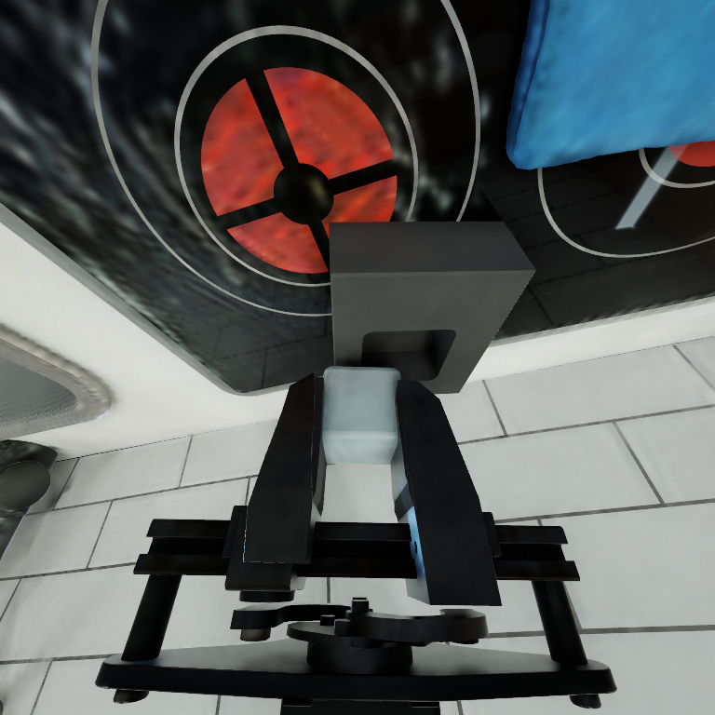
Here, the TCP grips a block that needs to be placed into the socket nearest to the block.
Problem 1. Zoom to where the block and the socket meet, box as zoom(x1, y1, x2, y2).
zoom(230, 220, 500, 490)
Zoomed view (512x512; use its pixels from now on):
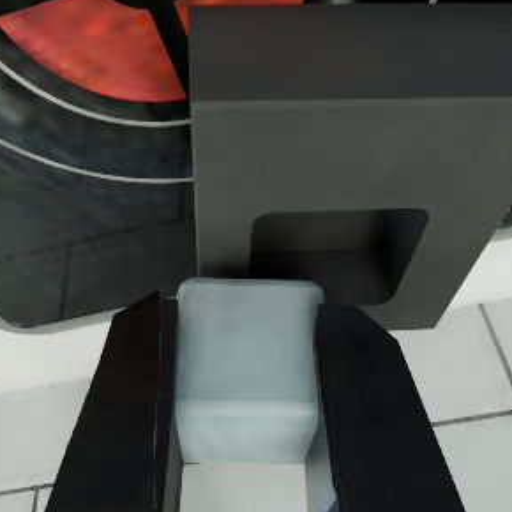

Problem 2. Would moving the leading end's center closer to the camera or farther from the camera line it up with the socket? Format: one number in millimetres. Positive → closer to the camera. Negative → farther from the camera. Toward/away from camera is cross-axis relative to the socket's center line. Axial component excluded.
4

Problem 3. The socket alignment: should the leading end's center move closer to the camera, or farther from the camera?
Closer

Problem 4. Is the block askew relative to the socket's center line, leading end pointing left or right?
Right

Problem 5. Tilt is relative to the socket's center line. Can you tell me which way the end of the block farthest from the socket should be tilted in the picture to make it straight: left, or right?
Right

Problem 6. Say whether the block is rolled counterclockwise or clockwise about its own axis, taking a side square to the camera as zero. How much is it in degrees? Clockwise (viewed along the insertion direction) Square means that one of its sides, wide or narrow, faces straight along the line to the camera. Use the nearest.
Clockwise, 2 deg

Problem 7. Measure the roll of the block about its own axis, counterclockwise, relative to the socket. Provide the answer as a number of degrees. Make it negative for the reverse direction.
0

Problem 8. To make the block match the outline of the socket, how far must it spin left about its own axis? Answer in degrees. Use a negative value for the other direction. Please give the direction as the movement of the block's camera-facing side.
0

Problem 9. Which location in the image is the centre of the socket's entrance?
(330, 264)

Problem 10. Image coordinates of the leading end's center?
(248, 311)

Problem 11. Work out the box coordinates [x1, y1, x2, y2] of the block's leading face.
[179, 272, 323, 343]

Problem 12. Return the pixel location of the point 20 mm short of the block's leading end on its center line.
(248, 416)

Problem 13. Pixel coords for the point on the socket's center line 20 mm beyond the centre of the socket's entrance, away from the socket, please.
(350, 364)

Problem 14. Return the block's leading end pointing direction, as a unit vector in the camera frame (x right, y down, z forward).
[0.01, -0.81, 0.58]

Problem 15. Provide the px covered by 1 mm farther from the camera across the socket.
3.1

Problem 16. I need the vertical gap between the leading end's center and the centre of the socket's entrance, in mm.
5 mm

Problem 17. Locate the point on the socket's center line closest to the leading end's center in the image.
(334, 288)

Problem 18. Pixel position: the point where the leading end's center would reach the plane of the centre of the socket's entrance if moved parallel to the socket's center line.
(246, 288)
